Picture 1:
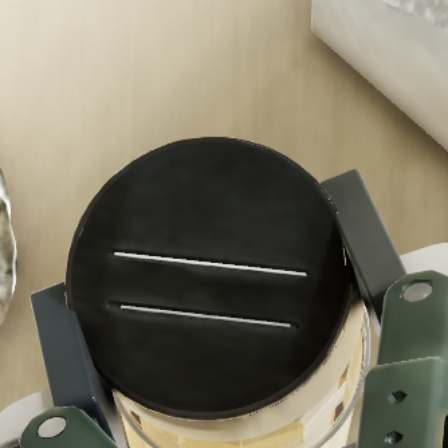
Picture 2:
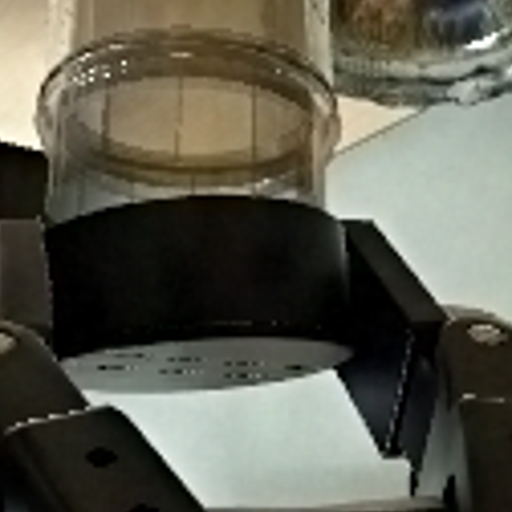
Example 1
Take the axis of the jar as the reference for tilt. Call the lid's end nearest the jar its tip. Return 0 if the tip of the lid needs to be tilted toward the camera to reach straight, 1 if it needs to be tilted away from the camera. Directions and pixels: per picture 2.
1
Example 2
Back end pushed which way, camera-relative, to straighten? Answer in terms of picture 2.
Toward the camera.
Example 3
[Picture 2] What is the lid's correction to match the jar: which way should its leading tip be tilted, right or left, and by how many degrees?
Right, 6 degrees
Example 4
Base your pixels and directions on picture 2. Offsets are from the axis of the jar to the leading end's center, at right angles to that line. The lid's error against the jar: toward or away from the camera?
Away
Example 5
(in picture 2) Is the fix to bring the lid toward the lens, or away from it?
Toward the lens, 4.0 mm.
